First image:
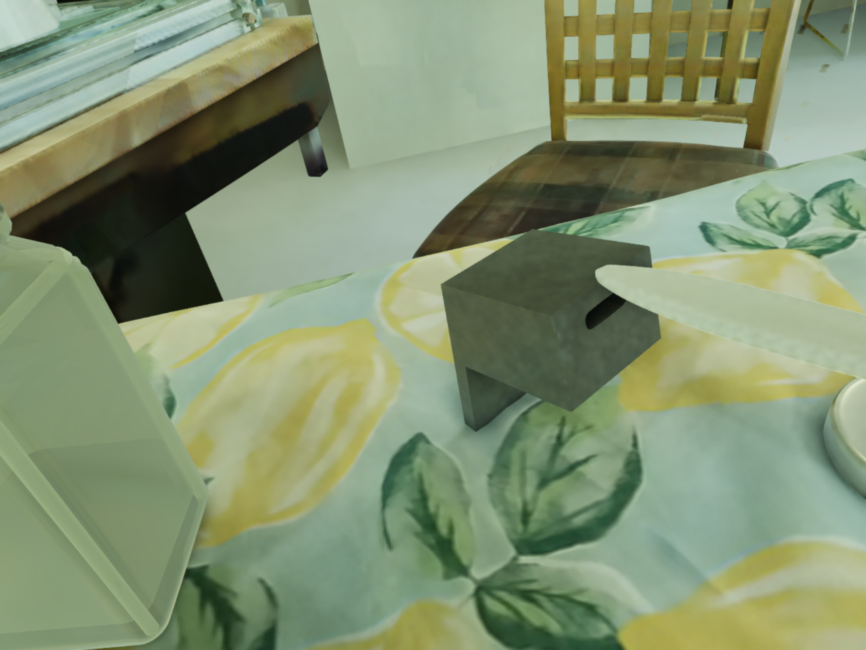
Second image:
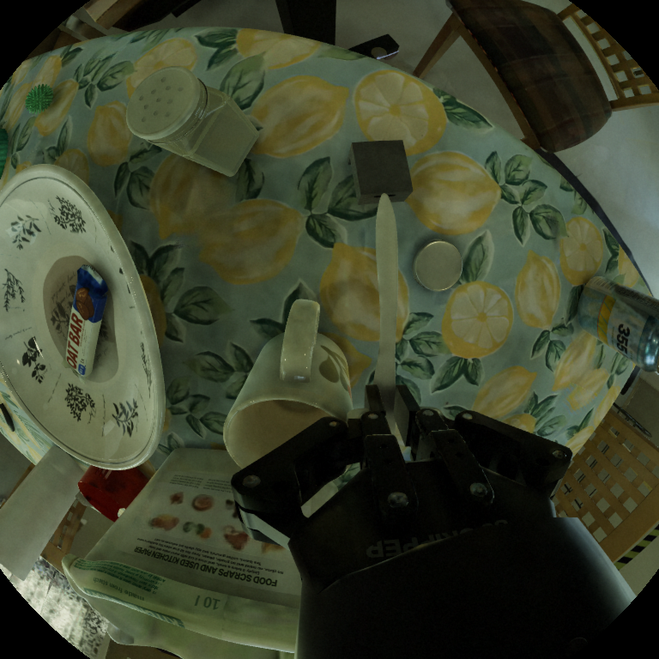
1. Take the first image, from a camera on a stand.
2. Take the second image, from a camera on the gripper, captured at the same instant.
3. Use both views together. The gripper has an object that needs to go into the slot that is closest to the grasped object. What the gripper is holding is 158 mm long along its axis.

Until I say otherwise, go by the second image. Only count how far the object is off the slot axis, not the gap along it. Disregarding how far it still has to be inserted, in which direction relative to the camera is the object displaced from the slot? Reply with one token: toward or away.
toward
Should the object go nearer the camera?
No
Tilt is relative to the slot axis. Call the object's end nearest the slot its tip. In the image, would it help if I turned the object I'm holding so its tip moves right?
No
